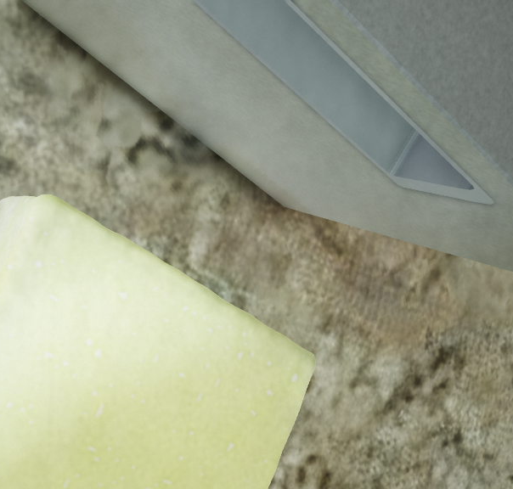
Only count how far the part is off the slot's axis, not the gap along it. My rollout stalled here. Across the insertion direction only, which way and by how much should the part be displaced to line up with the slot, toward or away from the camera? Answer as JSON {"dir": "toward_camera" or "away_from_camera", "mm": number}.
{"dir": "toward_camera", "mm": 19}

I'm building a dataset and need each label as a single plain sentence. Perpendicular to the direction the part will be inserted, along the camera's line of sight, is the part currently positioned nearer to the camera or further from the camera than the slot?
It is positioned further from the camera.

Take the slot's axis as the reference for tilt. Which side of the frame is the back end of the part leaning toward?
Right

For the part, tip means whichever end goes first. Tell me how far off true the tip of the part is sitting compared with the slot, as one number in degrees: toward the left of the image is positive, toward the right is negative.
8°

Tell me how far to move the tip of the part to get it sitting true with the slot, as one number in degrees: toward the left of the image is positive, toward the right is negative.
-8°

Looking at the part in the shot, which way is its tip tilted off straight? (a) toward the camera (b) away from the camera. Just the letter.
b

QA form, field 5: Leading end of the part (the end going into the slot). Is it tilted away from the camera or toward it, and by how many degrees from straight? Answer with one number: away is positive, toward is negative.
8°

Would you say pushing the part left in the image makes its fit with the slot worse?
Yes

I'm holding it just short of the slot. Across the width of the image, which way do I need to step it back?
To the right.
